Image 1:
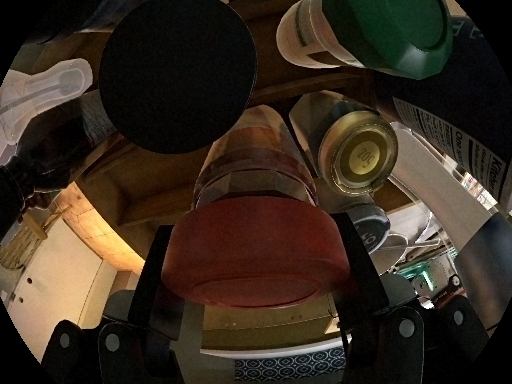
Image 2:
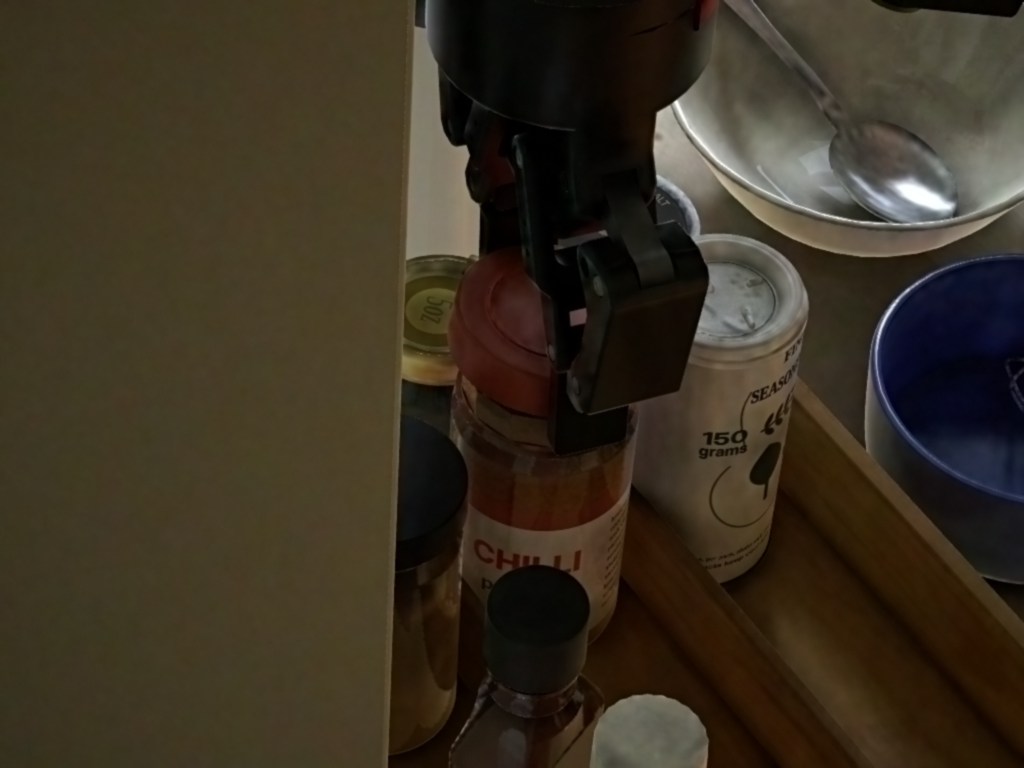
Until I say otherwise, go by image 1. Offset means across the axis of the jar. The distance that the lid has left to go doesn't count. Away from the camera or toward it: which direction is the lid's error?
Toward the camera.
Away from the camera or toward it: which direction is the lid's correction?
Away from the camera.
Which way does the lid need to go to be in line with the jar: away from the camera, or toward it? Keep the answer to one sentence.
It needs to go away from the camera.
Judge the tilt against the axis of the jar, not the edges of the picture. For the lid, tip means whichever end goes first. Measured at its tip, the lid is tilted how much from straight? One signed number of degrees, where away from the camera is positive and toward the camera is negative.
-8.2°
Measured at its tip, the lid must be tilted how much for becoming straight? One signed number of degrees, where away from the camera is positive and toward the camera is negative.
+8.2°
